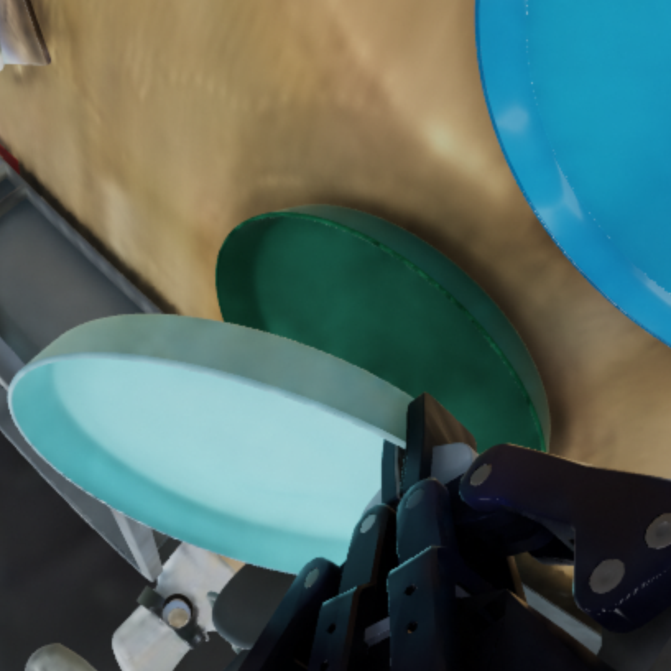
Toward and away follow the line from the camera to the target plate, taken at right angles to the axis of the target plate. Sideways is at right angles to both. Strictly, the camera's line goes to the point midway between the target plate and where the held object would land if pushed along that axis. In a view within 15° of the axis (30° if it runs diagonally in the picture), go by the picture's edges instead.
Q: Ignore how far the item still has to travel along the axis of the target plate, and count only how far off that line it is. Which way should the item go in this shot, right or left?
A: It should go right.

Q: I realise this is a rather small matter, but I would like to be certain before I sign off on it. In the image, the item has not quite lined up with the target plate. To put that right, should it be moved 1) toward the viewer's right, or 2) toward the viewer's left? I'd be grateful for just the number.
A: 1

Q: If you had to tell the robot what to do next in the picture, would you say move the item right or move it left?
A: I'd say move it right.

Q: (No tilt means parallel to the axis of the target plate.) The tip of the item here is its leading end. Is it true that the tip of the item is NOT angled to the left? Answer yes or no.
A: no

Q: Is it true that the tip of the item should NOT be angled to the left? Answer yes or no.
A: yes

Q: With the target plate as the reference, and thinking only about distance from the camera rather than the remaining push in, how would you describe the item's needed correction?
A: Further from the camera

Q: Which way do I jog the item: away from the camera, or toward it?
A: away

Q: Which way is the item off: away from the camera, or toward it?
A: toward
